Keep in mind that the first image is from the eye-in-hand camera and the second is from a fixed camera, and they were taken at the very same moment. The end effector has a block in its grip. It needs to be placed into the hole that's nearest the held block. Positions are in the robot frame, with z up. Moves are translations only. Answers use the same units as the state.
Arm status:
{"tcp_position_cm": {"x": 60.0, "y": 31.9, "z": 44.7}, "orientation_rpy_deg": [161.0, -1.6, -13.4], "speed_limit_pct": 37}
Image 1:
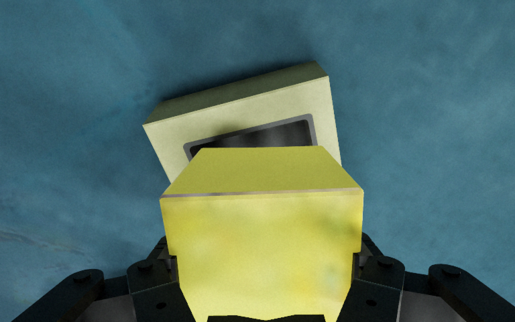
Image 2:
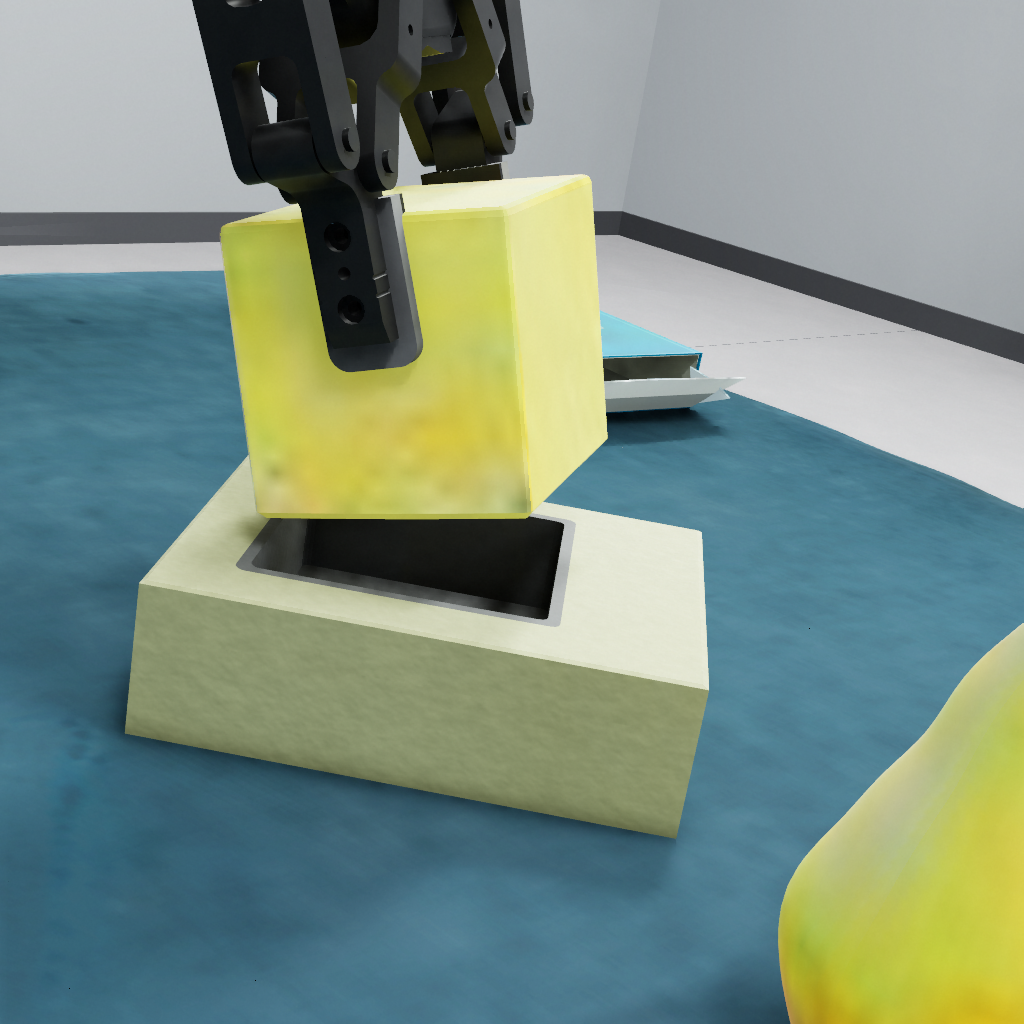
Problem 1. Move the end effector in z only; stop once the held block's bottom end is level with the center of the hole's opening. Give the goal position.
{"x": 60.0, "y": 31.9, "z": 42.9}

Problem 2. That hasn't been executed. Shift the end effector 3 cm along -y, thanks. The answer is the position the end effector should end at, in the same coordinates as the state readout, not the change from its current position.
{"x": 60.0, "y": 28.9, "z": 44.7}
